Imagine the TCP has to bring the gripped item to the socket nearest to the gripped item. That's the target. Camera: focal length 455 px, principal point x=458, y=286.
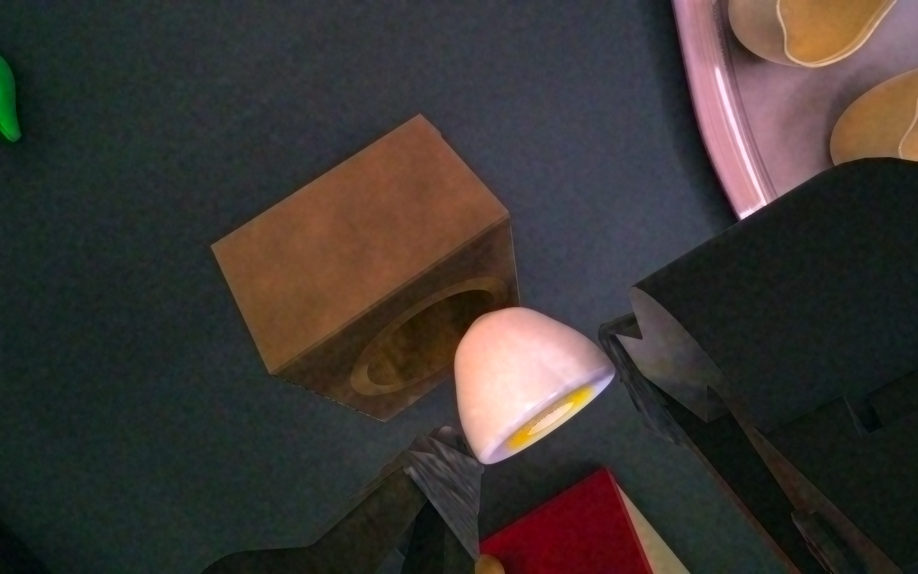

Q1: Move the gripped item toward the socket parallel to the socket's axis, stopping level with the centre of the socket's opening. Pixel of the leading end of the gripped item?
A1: x=474, y=310
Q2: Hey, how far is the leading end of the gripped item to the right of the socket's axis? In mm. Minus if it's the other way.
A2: 14
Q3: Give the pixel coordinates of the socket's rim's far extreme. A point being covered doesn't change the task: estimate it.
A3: x=450, y=357
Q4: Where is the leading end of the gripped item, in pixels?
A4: x=480, y=318
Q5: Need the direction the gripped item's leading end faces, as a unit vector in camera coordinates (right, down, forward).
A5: [-0.51, -0.73, 0.46]
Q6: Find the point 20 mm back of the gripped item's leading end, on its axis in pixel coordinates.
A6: x=522, y=379
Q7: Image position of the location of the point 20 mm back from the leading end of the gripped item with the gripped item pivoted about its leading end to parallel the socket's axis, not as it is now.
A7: x=525, y=378
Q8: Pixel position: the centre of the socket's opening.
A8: x=434, y=340
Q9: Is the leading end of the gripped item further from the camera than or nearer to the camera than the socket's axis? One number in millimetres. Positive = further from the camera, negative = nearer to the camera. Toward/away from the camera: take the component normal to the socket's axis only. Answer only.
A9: -1
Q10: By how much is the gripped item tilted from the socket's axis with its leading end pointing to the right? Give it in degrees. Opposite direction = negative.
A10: 2
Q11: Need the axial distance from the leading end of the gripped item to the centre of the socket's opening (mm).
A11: 3 mm
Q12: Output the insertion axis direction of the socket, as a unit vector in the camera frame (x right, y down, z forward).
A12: [-0.55, -0.72, 0.42]
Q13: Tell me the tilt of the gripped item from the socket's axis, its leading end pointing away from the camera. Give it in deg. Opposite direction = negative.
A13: 2
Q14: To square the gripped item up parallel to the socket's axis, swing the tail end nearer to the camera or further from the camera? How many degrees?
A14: further, 2 degrees
